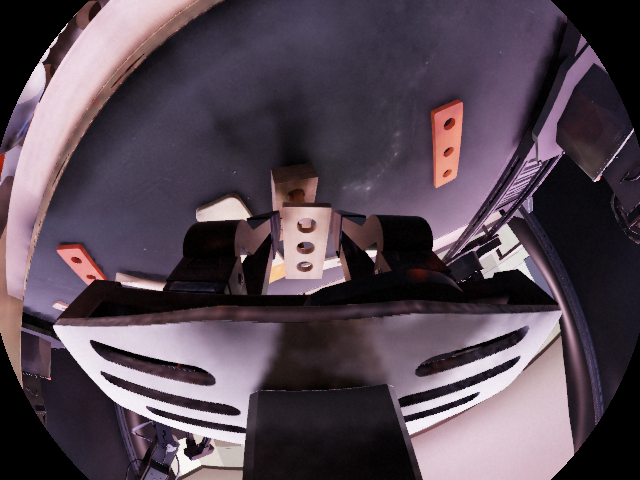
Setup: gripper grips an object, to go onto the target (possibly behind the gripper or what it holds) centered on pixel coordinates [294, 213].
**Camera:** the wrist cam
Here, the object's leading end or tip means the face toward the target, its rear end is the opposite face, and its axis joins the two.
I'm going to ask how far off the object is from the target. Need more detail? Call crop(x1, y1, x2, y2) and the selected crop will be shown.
crop(180, 170, 350, 340)
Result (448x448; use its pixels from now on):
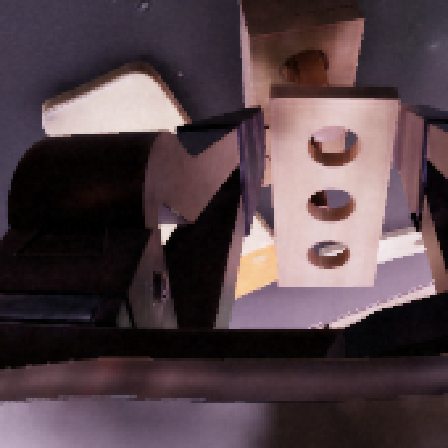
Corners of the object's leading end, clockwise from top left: (270, 84), (397, 86), (372, 273), (278, 274)
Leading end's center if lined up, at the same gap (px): (328, 193)
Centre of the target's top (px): (302, 115)
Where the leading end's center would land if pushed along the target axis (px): (303, 115)
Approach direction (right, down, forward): [-0.31, -0.83, 0.46]
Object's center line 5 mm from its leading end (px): (329, 207)
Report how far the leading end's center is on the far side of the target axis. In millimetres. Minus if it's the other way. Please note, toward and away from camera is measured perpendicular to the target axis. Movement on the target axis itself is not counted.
0
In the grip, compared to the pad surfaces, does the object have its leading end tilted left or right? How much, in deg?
Can't tell exactly from this view: somewhere between 17° left and 15° right. A closer look or another angle would help.
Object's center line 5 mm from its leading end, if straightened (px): (334, 210)
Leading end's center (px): (328, 193)
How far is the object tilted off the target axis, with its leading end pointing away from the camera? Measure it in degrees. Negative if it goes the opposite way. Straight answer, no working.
18
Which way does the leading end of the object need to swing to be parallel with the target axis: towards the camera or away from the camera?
Towards
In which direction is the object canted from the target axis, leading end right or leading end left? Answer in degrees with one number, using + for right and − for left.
11
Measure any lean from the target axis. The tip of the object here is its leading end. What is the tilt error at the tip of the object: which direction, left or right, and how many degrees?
Right, 11°
